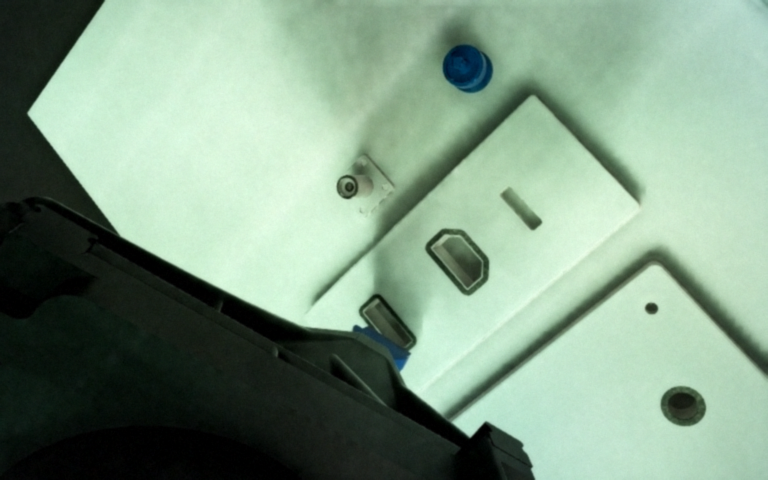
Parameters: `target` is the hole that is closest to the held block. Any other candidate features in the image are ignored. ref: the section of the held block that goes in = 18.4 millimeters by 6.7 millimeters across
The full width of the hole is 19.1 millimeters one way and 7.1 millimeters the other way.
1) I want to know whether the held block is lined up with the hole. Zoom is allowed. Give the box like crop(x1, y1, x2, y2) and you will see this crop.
crop(330, 270, 470, 410)
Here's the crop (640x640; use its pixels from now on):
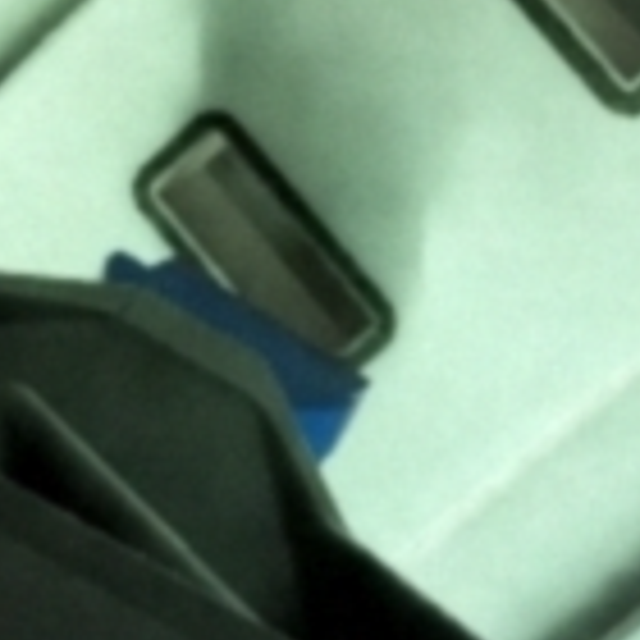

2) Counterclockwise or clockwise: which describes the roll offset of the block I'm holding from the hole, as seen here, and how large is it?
Counterclockwise, 19.8°.

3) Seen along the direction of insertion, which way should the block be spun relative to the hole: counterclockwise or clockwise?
It should be spun clockwise.

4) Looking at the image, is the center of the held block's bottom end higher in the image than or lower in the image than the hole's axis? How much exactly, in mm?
5.4 mm lower

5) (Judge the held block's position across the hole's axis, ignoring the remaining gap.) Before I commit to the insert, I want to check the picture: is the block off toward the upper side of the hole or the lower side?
It's off toward the lower side in the picture.

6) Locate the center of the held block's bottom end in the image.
(253, 353)

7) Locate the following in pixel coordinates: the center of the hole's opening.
(261, 255)

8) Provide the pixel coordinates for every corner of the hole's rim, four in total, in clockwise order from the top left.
(154, 190), (214, 135), (370, 321), (308, 375)

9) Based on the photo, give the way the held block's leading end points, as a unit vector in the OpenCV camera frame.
[0.36, -0.04, 0.93]

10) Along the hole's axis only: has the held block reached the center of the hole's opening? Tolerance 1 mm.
no

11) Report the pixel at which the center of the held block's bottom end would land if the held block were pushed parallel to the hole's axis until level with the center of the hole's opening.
(292, 325)

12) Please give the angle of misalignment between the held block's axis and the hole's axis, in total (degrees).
3.2
